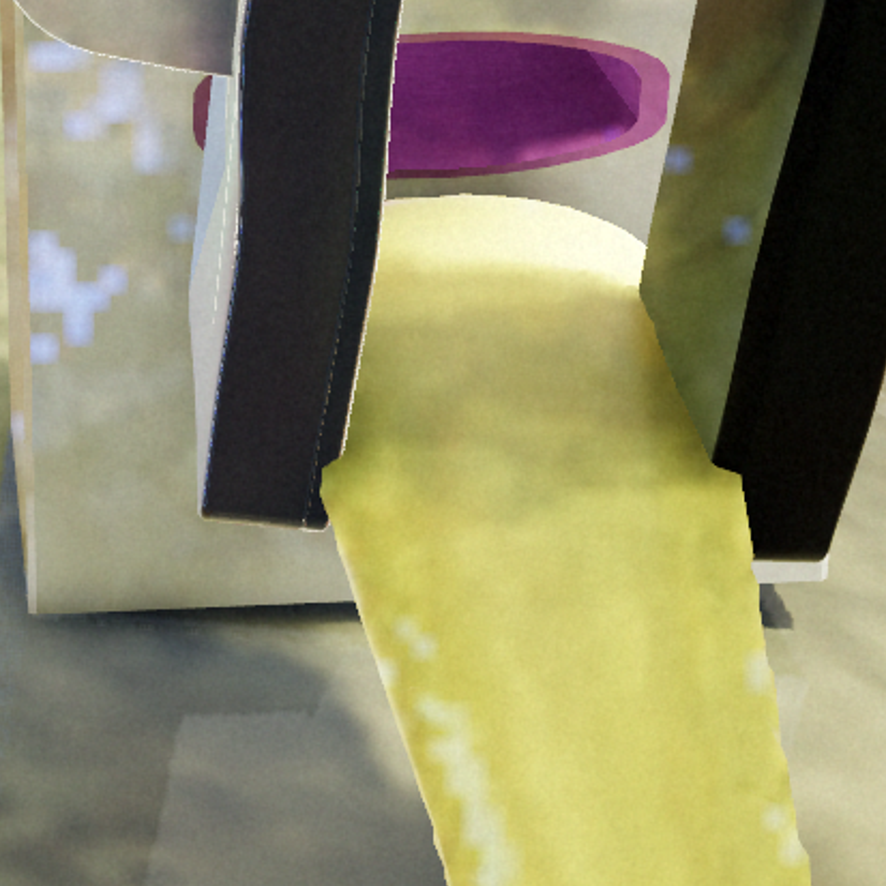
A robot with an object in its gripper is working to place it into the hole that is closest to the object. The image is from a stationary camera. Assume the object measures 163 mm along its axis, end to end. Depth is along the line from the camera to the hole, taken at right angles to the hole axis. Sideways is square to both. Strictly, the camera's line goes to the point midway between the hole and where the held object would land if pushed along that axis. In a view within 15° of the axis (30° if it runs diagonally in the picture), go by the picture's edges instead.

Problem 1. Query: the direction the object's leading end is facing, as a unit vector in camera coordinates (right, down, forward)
[-0.01, -0.34, 0.94]
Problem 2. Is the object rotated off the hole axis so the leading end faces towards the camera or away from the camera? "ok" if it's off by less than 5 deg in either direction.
ok
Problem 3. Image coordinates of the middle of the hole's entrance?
(431, 106)
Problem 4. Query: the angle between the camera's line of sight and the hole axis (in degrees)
22 deg
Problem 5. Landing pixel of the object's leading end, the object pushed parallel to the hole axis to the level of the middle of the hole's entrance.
(420, 153)
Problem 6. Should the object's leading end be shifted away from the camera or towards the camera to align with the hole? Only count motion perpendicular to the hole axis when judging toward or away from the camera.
Towards
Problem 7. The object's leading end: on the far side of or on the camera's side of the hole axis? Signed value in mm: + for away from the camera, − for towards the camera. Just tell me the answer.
2.6
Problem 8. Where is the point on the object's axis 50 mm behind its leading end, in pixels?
(591, 587)
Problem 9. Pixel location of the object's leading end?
(448, 209)
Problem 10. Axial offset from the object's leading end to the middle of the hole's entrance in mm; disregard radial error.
10.0 mm
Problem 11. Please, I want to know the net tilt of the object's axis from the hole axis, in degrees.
3 deg
